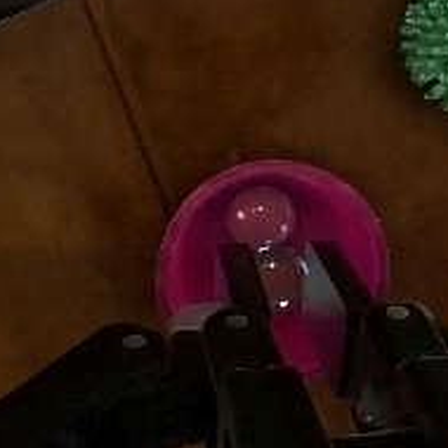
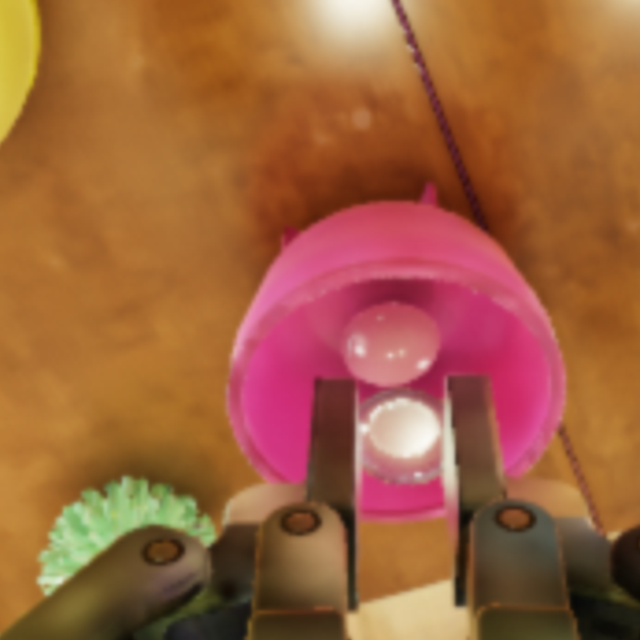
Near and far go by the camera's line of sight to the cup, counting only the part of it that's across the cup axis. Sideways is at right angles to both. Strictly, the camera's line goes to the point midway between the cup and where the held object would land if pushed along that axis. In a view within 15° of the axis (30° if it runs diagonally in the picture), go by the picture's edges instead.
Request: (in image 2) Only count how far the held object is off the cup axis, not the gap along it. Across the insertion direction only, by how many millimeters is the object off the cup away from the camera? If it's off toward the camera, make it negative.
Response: +3 mm
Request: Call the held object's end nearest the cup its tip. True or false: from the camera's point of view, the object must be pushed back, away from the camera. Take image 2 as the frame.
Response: False
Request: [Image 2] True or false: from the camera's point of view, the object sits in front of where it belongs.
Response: False
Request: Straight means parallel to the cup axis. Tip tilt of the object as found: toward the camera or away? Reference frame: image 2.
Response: As found, the tip is tilted 12° away from the camera.
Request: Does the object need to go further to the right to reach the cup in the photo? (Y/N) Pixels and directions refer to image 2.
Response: N
